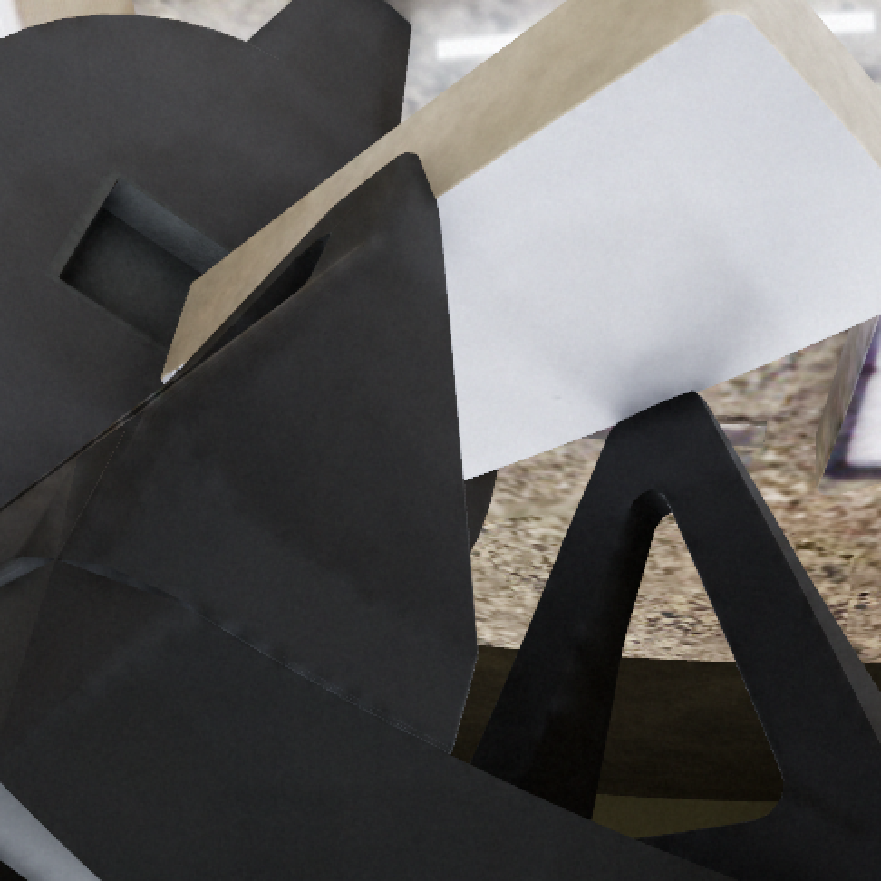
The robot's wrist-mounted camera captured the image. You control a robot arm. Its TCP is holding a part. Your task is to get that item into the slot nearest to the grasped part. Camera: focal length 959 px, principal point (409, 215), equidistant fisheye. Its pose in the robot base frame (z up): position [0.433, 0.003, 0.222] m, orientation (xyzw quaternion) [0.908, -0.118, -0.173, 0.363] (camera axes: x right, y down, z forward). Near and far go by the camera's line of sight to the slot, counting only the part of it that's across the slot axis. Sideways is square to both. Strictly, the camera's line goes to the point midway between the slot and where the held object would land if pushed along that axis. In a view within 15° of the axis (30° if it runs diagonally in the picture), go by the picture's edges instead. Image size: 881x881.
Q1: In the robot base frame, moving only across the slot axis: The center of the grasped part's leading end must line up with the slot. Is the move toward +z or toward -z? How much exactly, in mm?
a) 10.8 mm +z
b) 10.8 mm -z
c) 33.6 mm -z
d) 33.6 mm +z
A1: b
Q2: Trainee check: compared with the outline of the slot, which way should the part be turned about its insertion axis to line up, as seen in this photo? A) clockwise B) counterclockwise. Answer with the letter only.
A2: A
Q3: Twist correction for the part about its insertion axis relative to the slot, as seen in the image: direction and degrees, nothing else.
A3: clockwise 6.6°
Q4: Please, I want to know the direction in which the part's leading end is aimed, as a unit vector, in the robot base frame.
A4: [-0.88, -0.47, 0.02]
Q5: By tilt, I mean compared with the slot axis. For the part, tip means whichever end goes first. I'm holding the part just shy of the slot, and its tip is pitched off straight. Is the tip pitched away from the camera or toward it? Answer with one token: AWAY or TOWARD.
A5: TOWARD
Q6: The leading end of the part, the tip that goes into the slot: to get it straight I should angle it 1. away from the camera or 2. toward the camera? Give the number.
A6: 1
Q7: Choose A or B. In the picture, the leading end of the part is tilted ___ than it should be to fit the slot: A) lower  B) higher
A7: B
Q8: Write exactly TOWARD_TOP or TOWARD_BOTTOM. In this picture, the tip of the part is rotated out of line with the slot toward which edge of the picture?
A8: TOWARD_TOP
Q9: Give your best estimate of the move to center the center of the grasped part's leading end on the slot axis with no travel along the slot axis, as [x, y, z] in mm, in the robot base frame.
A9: [-8.4, 13.5, -10.8]
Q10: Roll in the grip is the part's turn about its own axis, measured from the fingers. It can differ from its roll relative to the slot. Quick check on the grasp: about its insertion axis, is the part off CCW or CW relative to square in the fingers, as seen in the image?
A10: CCW
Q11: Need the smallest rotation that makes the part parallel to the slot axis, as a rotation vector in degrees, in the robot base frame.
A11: [1, -1, 4]
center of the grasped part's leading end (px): (296, 400)
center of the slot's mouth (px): (223, 313)
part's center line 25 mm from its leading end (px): (391, 351)
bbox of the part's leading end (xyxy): [155, 288, 413, 502]
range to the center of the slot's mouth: 16.7 cm
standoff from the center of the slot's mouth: 5.8 mm
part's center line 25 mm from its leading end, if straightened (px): (382, 348)
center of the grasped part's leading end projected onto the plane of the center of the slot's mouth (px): (279, 410)
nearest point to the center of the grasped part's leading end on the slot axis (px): (238, 300)
